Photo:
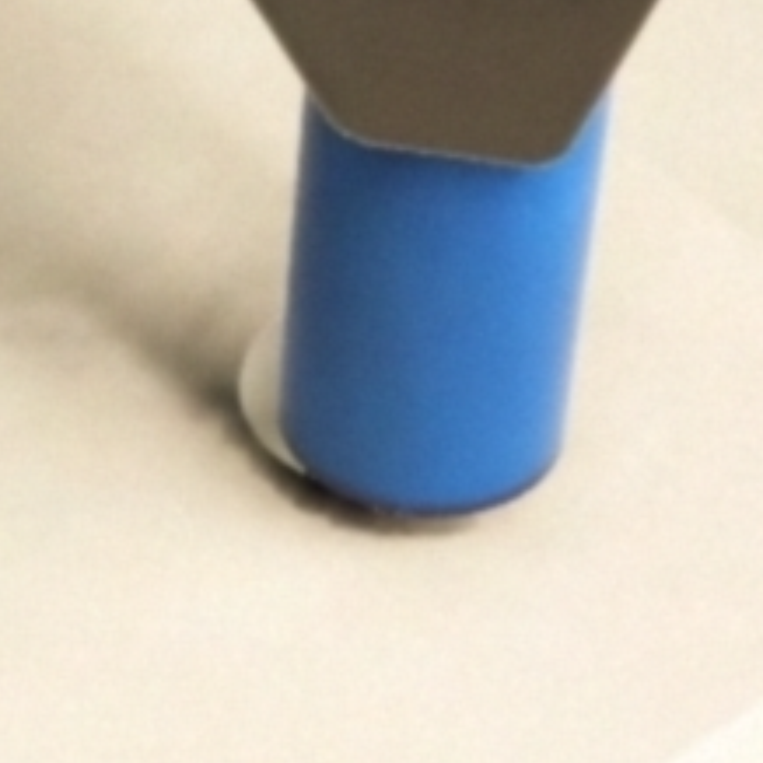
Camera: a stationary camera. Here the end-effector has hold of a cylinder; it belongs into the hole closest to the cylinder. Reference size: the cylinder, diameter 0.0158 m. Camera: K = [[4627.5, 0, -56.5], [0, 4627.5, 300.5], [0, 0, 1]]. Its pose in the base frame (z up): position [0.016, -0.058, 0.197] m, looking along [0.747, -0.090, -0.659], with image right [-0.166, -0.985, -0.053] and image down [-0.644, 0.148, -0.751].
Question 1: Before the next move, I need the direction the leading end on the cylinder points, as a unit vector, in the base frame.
[0.01, 0.07, -1.00]

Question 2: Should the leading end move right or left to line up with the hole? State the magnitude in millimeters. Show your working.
Leading end at (419, 424), hole at (394, 385)
Gap along the axis ≈ 2.4 mm
Pushed straight in, it lands at (419, 456)
Its miss has a component of 25.8 px right
Scale that way ≈ 18.02 px/mm
Offset = 25.8 / 18.02 = 1.4 mm
So: 1.4 mm left

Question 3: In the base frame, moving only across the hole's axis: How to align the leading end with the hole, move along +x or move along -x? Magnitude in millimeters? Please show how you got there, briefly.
Move right ≈ -1.4 mm, along [-0.25, -0.97, 0.00]
Move farther from the camera ≈ 5.8 mm, along [0.97, -0.25, 0.00]
x: -1.4 × -0.25 + 5.8 × 0.97 = 6.0 mm
So: 6.0 mm +x

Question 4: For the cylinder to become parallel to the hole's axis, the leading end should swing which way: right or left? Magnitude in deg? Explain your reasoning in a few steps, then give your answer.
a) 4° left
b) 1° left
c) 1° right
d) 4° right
Leading end at (419, 424)
10 mm back along its center line: (435, 286)
If it were straight, that would be at (422, 287)
The difference has a component of 12.8 px right
At about 18.78 px/mm, that's 12.8 / 18.78 = 0.7 mm
Its back end leans asin(0.7 / 10) = 4° that way, so its leading end points left
So: d

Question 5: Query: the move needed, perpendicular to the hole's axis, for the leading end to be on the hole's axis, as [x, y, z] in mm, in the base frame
[5.9, -0.1, 0.0]

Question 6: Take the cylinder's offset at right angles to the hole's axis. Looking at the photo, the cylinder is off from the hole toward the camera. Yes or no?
Yes

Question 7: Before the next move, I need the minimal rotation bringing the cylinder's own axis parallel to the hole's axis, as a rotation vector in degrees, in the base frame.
[-4, 1, 0]

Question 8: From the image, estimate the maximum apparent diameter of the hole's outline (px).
306

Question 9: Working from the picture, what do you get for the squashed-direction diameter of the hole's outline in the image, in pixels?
206

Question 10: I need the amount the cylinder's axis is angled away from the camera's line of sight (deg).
48
